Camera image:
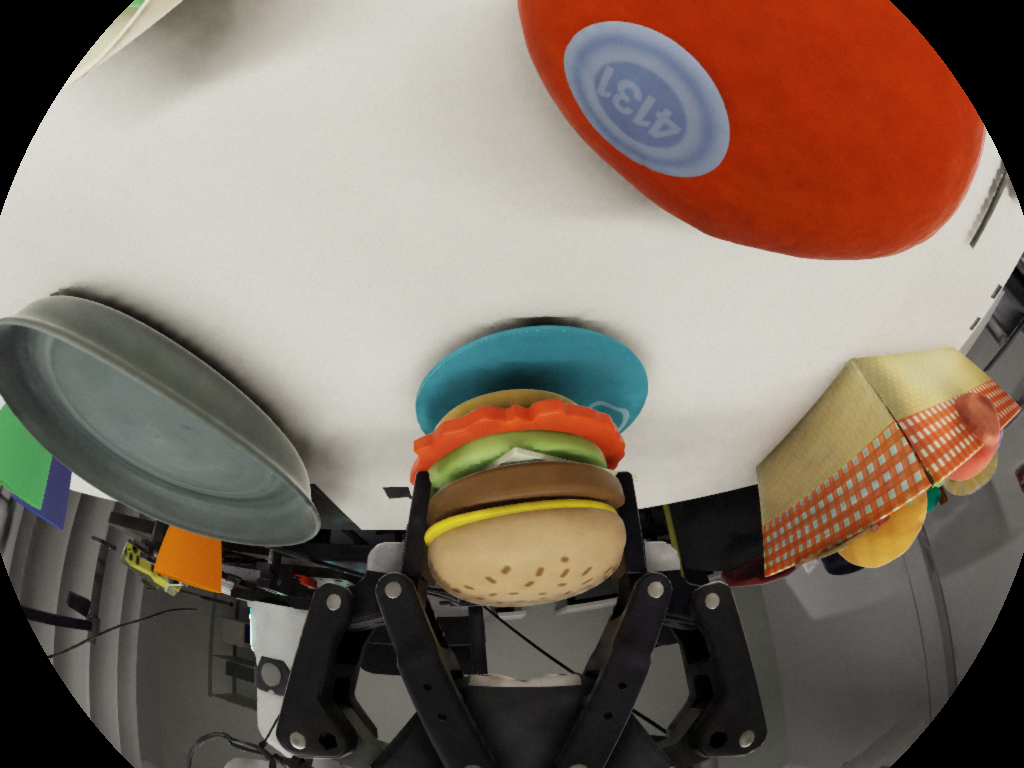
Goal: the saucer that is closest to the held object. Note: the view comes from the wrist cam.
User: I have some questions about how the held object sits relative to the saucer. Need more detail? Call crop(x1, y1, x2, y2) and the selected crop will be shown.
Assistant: crop(260, 270, 710, 720)
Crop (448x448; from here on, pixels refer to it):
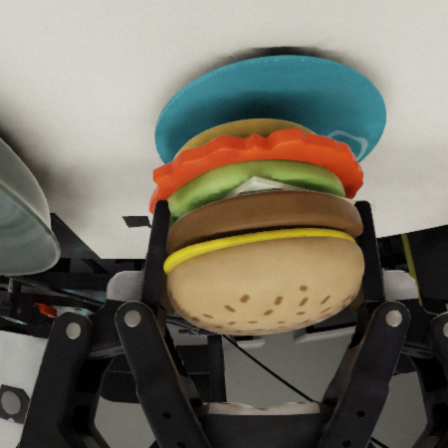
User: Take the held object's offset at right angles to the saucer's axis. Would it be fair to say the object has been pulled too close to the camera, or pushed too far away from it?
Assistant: pulled
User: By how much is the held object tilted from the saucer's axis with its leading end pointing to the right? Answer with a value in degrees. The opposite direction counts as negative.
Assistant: -1
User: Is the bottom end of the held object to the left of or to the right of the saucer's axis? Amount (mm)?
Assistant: left, 11.4 mm
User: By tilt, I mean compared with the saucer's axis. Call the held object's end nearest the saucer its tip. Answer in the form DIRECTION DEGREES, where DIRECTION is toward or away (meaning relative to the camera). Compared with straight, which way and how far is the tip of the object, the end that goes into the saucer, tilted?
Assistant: away 2
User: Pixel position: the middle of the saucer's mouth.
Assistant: (275, 143)
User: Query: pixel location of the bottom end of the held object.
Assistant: (249, 163)
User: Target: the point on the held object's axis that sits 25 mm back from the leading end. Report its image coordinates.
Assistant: (257, 220)
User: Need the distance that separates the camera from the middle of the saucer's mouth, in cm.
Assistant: 15.6 cm
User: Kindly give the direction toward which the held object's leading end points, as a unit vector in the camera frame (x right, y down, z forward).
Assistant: [-0.11, -0.75, 0.65]
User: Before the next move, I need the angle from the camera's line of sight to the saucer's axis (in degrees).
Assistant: 57°
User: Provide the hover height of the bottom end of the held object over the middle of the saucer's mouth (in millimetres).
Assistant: 10.2 mm
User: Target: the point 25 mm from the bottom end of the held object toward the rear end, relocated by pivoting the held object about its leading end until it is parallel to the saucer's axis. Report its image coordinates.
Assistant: (255, 221)
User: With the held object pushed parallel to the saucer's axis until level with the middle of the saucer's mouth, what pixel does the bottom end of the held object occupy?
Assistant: (247, 142)
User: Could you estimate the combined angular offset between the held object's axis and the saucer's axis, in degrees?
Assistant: 2°
